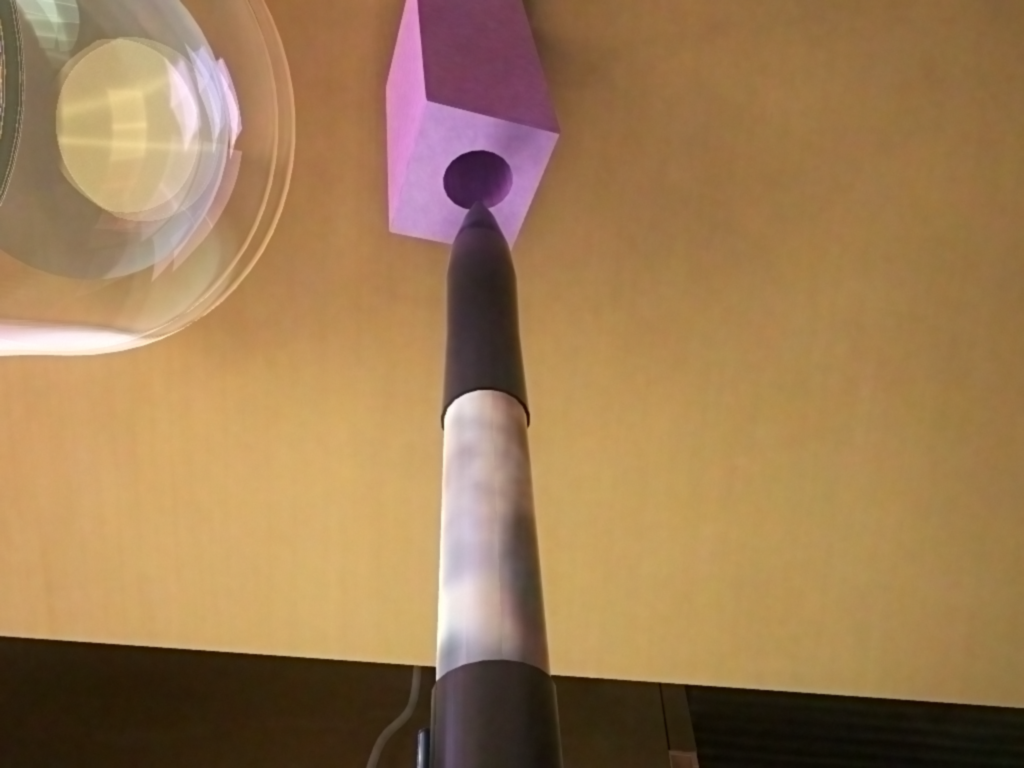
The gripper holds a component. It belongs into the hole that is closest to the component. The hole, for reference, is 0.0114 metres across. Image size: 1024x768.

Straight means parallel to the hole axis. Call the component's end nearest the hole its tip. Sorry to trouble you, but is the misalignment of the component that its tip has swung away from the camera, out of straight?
Yes

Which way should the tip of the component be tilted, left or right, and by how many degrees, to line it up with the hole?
Left, 3 degrees

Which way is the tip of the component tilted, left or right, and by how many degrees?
Right, 3 degrees
